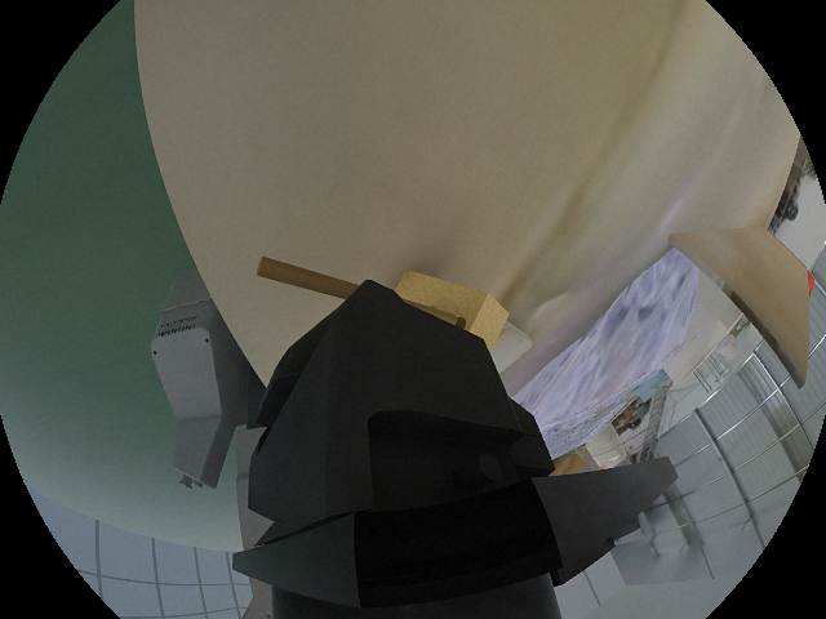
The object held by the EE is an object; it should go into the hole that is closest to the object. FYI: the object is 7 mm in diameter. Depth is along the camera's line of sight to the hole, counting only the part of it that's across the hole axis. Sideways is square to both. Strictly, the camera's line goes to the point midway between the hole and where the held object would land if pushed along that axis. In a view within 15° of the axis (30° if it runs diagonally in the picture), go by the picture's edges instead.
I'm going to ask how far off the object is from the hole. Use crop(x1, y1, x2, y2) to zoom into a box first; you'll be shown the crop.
crop(390, 270, 520, 400)
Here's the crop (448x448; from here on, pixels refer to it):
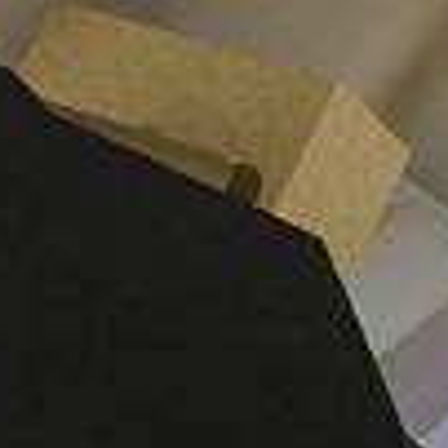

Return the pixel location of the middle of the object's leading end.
[214, 175]

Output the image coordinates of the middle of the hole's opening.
[238, 187]

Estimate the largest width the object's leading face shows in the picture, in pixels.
46

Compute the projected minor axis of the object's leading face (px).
34

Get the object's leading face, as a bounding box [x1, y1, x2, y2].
[196, 152, 231, 198]

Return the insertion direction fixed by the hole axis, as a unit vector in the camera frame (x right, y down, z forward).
[0.64, 0.39, 0.67]

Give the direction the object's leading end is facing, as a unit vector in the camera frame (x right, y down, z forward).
[0.75, 0.21, 0.63]

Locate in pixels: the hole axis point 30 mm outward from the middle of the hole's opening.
[117, 105]

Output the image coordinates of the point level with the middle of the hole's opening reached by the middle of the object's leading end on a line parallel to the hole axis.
[226, 183]

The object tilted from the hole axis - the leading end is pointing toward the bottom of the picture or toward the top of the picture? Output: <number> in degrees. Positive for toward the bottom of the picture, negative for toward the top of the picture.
-12.2

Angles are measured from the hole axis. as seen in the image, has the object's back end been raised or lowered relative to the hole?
it's been lowered.

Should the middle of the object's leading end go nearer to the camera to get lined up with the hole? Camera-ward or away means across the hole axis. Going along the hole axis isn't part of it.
yes

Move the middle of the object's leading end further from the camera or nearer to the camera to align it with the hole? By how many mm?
2.4 mm nearer

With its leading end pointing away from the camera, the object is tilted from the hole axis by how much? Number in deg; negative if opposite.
-1.2
